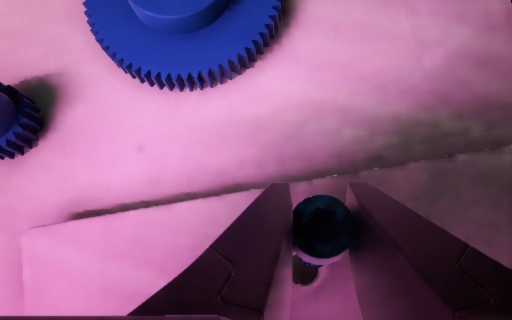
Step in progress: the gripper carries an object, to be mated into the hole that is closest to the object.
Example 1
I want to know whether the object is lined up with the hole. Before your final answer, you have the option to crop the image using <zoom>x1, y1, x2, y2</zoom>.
<zoom>250, 190, 350, 290</zoom>
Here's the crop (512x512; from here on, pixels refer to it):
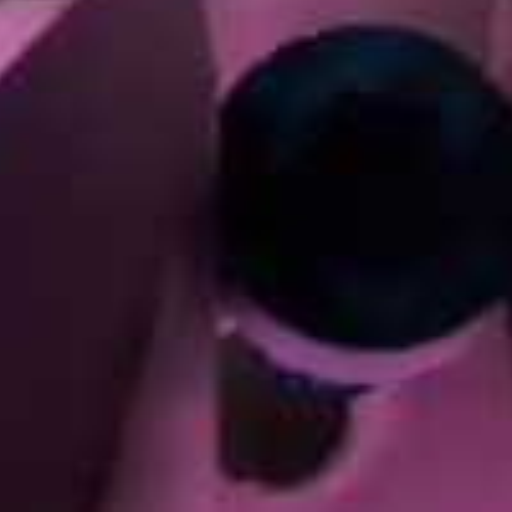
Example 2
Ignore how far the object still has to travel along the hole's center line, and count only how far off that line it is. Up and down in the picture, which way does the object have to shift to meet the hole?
Down
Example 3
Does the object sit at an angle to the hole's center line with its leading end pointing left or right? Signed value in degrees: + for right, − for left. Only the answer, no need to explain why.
-1.3
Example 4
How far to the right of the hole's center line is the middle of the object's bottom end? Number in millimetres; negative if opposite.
2.5
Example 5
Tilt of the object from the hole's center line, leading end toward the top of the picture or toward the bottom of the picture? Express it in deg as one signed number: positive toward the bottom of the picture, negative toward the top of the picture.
7.5
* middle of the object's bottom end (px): [328, 313]
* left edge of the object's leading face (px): [241, 313]
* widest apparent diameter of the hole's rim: 180 px
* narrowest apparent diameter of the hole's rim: 173 px
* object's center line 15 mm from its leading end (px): [347, 251]
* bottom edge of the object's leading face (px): [331, 401]
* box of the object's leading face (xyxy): [242, 228, 414, 400]
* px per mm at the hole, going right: 19.8
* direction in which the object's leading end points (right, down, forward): [0.05, 0.34, 0.94]
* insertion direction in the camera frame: [0.07, 0.21, 0.97]
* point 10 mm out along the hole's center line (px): [277, 396]
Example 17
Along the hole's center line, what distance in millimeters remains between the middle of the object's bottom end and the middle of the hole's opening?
Can't tell exactly when looking along the axis: roughly 5 to 20 mm. A look from the side would settle it.
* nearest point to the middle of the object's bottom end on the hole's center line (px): [276, 396]
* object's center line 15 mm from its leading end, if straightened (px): [341, 298]
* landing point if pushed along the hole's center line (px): [321, 321]
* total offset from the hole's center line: 4.6 mm
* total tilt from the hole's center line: 7.6 degrees
